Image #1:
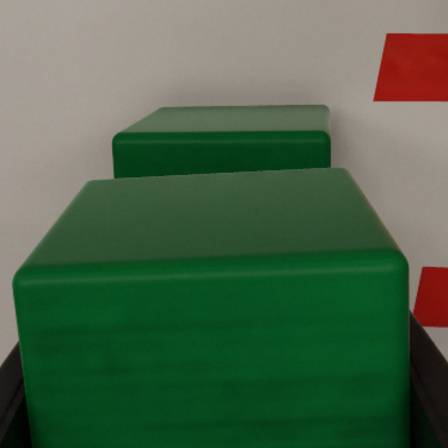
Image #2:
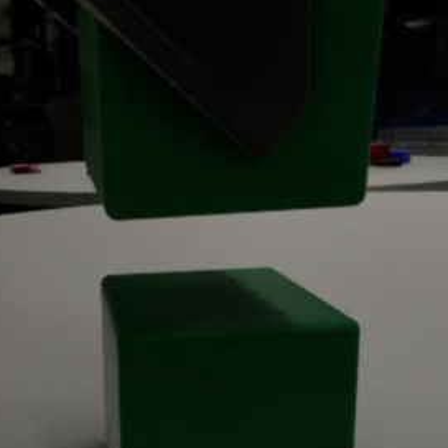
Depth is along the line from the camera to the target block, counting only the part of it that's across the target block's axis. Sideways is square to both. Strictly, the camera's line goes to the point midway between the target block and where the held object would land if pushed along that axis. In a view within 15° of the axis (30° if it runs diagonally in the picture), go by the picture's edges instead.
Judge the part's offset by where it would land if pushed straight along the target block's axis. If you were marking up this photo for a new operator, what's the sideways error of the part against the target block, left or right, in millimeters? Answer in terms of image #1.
Right, 5.2 mm
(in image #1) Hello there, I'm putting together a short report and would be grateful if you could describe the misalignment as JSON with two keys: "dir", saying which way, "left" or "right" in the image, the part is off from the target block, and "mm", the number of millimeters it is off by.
{"dir": "right", "mm": 5.2}
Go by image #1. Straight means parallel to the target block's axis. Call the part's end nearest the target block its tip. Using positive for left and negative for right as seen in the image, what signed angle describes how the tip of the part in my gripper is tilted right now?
7°
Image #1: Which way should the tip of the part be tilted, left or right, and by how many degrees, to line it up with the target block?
Right, 7 degrees
